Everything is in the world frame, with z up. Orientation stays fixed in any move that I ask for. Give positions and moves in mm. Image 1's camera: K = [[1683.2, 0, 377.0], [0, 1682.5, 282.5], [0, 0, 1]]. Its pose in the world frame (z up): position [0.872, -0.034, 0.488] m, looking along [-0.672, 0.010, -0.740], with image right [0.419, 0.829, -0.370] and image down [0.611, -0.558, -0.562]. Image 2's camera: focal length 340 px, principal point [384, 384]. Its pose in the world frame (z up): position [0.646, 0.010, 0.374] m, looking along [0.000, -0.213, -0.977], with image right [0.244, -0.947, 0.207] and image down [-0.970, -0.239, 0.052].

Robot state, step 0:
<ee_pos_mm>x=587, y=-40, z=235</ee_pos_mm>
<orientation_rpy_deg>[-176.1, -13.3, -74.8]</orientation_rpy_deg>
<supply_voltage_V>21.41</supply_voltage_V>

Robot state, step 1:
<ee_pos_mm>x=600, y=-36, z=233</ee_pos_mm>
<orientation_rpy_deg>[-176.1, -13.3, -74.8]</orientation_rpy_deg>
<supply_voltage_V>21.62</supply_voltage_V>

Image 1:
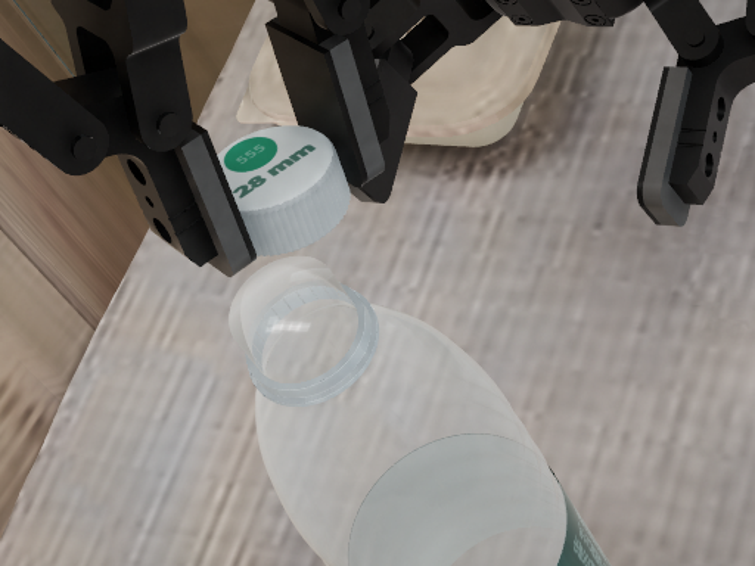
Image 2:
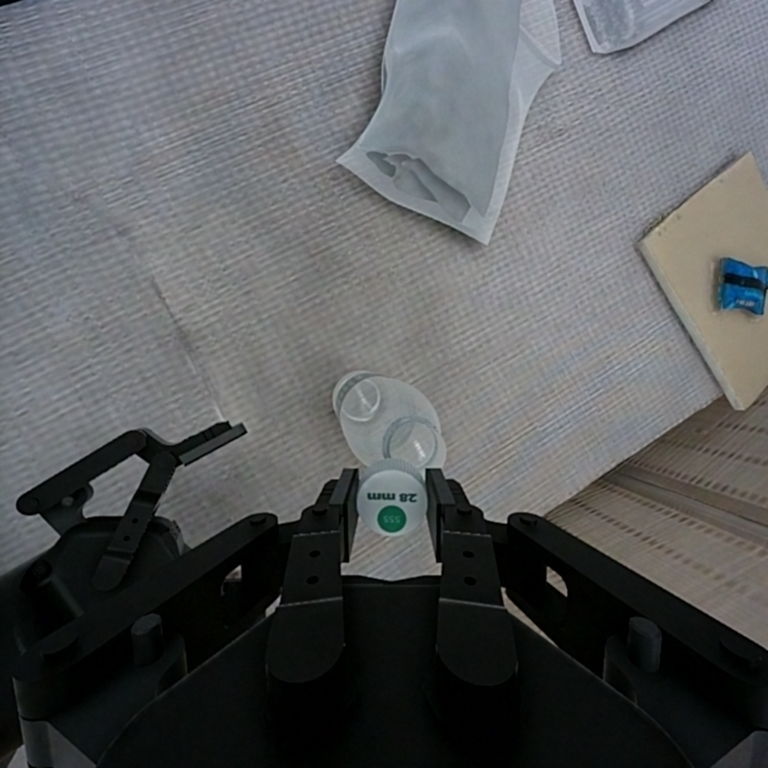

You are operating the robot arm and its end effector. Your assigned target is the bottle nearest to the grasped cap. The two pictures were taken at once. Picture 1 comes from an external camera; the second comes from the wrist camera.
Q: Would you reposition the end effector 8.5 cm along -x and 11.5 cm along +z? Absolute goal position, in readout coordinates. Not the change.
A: x=515, y=-36, z=348
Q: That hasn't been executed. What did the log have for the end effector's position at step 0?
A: x=587, y=-40, z=235
